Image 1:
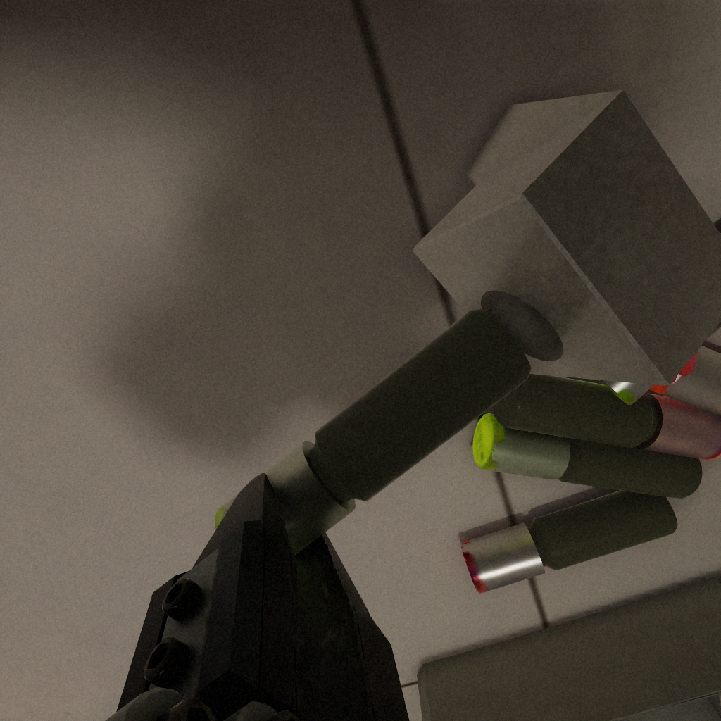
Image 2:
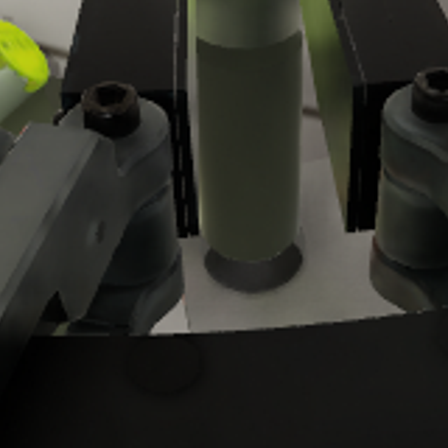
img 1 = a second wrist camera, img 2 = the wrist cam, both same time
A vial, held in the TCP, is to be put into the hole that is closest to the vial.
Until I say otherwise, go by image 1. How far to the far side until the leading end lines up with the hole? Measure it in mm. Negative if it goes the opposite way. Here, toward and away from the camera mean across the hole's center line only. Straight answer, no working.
-1.5
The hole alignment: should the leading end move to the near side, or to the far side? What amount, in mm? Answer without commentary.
near side, 1.5 mm
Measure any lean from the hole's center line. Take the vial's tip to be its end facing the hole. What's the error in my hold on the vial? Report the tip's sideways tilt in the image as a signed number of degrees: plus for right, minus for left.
10°
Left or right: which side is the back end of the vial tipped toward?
Left
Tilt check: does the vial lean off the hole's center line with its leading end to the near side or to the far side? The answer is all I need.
near side
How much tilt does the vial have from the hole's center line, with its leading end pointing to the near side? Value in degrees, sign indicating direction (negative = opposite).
14
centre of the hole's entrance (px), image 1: (519,326)
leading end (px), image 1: (504,339)
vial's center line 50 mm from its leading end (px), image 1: (332,472)
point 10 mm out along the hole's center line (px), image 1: (491,358)
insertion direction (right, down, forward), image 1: [0.69, -0.70, 0.18]
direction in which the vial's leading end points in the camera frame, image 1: [0.78, -0.62, -0.09]
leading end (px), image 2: (250,230)
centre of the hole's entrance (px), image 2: (252,246)
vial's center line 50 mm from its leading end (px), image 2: (245,21)
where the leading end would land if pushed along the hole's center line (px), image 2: (250,239)
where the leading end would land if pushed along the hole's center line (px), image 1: (515,327)
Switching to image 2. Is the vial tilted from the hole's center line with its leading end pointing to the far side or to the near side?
near side
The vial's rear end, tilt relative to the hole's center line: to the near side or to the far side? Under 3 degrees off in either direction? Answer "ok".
far side
